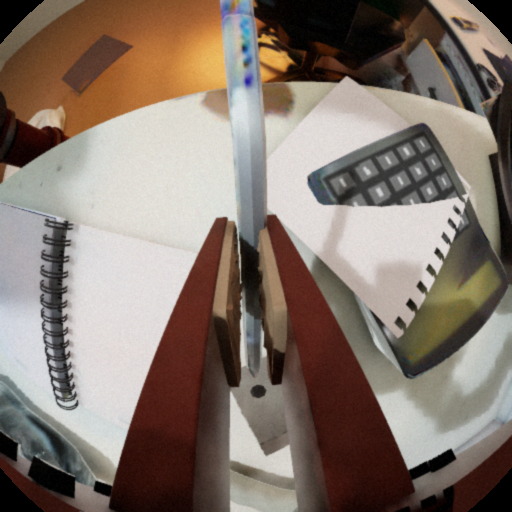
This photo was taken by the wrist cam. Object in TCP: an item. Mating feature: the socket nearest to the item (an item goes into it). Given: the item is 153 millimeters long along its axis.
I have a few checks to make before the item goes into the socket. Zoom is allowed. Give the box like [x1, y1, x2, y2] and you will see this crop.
[210, 330, 310, 430]
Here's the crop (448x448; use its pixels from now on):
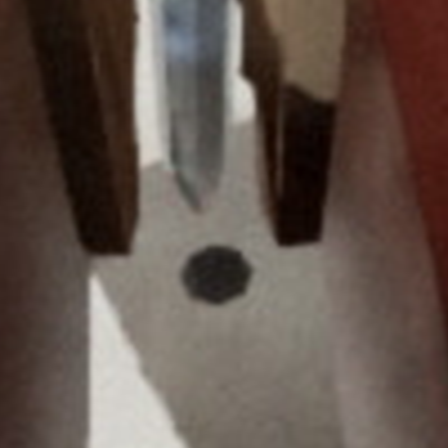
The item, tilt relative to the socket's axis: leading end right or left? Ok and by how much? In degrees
left, 5 degrees
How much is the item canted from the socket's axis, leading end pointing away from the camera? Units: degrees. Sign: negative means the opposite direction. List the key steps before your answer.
If it were straight, the item would be seen about 35° from end-on
It's seen about 26° from end-on
Its rear end leans 35 - 26 = 9° toward the camera, so its leading end points away from the camera
=> +9
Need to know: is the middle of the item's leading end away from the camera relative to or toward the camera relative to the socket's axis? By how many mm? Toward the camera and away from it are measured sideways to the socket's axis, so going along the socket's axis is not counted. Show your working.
Leading end at (200, 210), socket at (216, 274)
Gap along the axis ≈ 11.4 mm
Pushed straight in, it lands at (213, 257)
Its miss has a component of 17.6 px away from the camera
Scale that way ≈ 6.34 px/mm
Offset = 17.6 / 6.34 = 2.8 mm
=> away, 2.8 mm
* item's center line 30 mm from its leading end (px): (191, 79)
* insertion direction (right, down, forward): [0.14, 0.89, 0.43]
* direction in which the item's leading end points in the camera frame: [0.03, 0.83, 0.56]
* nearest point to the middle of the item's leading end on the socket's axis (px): (203, 228)
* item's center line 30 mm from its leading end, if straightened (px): (157, 47)
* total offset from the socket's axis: 2.8 mm
